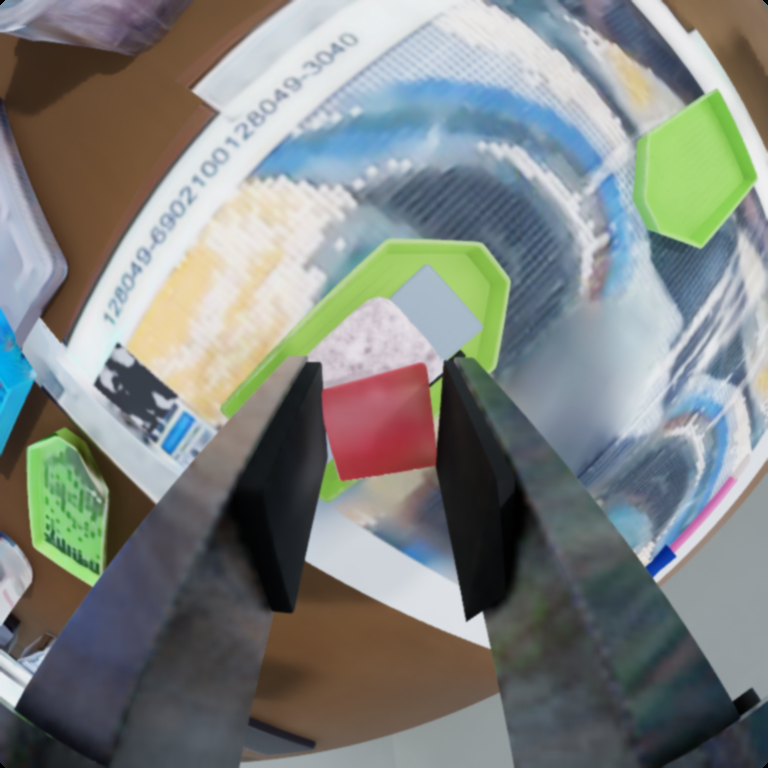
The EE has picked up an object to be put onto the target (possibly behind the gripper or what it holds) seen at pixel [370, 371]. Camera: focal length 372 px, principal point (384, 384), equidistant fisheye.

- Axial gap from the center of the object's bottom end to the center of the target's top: 31 mm
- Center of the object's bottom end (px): (379, 423)
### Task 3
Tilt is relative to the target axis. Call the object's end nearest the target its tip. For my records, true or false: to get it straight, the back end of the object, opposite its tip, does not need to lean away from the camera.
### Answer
True
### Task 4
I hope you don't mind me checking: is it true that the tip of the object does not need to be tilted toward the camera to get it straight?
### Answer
Yes
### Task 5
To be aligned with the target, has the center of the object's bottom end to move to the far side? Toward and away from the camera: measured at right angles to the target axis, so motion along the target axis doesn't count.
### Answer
No
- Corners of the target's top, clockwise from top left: (295, 374), (380, 296), (444, 369), (361, 439)
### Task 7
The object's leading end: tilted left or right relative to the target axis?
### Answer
Right
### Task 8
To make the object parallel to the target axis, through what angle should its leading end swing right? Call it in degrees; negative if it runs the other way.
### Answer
-5
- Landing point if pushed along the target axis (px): (371, 379)
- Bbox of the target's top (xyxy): [295, 296, 444, 439]
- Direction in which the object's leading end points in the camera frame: [-0.01, -0.39, 0.92]
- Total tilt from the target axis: 6°
